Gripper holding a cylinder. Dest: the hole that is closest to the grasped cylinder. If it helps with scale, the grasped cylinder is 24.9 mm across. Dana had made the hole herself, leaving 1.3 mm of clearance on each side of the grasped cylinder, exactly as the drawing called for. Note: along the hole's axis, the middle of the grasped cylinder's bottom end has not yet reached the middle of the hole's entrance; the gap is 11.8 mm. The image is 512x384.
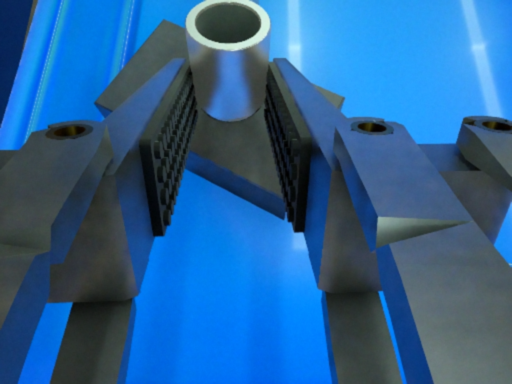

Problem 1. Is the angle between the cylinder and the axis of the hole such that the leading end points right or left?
Left

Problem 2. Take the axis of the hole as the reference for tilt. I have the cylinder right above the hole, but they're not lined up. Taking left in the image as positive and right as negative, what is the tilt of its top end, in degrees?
-4°

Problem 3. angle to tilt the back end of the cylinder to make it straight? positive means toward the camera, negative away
+9°

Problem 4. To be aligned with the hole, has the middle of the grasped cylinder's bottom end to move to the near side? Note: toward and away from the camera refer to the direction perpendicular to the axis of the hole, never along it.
No

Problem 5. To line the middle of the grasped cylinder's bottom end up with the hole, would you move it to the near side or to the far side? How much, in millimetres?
Far side, 11.7 mm

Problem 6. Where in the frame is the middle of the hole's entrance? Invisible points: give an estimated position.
[230, 92]

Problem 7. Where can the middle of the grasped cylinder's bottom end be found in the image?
[230, 99]

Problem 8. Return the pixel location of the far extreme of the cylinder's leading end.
[227, 79]

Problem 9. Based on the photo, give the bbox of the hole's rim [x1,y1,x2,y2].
[196, 65, 265, 122]

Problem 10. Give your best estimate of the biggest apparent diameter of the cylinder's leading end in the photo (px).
59 px

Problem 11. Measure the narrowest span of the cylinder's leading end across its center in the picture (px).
43 px

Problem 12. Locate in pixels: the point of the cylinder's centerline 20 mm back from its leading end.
[229, 53]

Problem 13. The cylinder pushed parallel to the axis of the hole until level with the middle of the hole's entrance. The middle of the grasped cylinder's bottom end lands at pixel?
[233, 117]
